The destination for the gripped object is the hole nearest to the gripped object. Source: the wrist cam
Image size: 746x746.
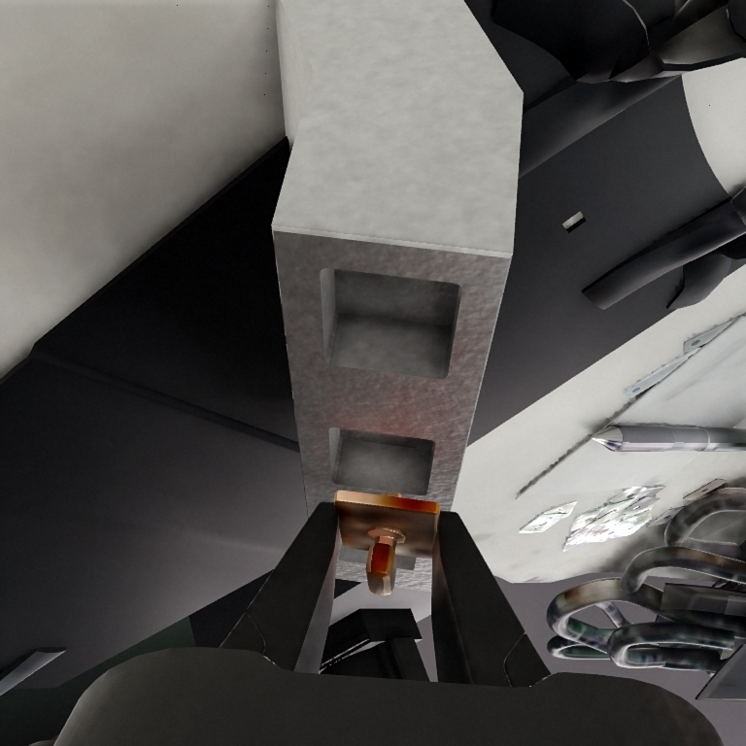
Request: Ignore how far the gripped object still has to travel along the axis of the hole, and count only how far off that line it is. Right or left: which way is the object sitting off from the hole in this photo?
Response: right
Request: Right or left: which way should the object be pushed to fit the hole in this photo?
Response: It should be pushed to the left.
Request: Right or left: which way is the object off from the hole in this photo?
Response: It's off to the right.
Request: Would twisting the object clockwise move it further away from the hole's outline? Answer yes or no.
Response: No
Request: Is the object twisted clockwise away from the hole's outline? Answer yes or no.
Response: No
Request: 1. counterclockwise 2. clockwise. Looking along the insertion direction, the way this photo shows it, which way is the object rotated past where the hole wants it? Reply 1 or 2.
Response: 1
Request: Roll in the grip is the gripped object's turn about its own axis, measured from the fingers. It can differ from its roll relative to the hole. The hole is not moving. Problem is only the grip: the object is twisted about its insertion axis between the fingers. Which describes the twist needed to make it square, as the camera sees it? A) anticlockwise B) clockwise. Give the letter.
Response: B
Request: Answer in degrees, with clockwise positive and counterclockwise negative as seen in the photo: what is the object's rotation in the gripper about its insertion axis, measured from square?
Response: -4°
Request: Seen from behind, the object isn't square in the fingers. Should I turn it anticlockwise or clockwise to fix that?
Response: clockwise
